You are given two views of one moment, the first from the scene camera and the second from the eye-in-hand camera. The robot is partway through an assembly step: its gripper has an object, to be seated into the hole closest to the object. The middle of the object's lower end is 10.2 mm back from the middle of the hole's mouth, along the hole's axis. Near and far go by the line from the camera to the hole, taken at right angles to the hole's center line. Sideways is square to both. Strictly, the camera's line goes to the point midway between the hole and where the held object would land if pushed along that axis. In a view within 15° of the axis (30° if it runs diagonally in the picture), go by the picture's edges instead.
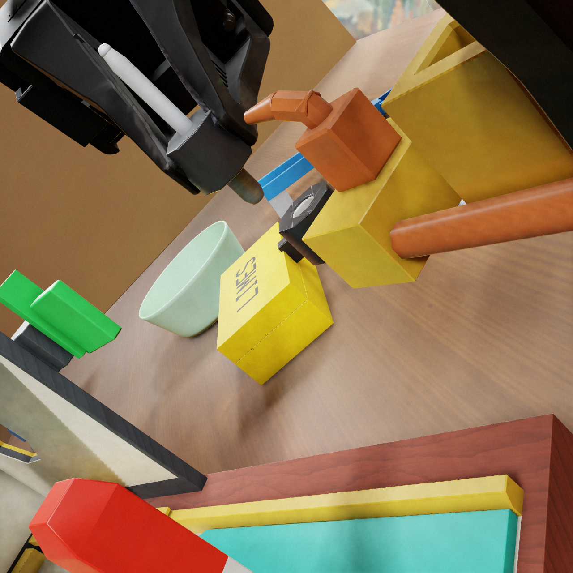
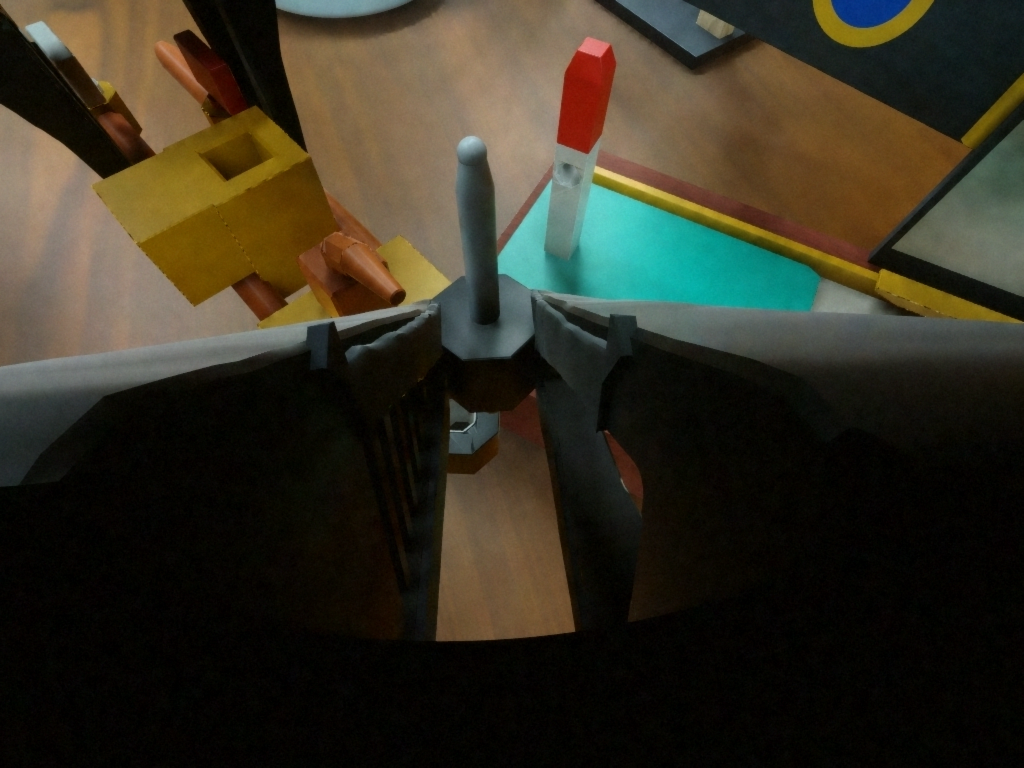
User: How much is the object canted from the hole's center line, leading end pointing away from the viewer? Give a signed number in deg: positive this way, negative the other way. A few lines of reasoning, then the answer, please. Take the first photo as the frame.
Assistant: If it were straight, the object would be seen about 77° from end-on
It's seen about 70° from end-on
Its back end leans 77 - 70 = 7° toward the viewer, so its leading end points away from the viewer
Answer: 7
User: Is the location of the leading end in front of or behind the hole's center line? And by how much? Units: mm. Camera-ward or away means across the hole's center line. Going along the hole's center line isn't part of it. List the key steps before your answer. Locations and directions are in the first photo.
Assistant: The first photo: leading end at (259, 199), hole at (302, 206)
The second photo: leading end at (492, 404), hole at (457, 414)
Let g be the gap along the axis, d the offset away from the first photo's camera, and s the offset downward in the first photo
s ≈ 7.6 mm
In the first photo it looks 10.9 mm out along the axis: 0.96 g + 0.28 d - 0.01 s = 10.9
In the second photo it looks 0.5 mm out along the axis: 0.39 g - 0.92 d + 0.03 s = 0.5
Solving: g = 10.3 mm, d = 4.1 mm
Answer: Behind, 4.1 mm
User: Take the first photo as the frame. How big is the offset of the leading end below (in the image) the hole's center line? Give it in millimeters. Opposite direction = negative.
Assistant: 7.6
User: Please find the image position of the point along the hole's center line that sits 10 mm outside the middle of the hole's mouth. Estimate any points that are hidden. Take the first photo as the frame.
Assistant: (279, 183)
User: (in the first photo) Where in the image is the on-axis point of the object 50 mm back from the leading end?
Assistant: (131, 75)
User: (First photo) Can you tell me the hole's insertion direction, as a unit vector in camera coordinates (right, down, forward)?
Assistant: [0.69, 0.63, 0.35]
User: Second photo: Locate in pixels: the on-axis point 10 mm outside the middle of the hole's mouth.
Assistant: (454, 396)
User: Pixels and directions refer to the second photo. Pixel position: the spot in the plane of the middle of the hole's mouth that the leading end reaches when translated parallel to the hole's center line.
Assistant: (492, 422)
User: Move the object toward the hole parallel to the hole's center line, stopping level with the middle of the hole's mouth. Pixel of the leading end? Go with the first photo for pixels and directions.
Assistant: (282, 221)
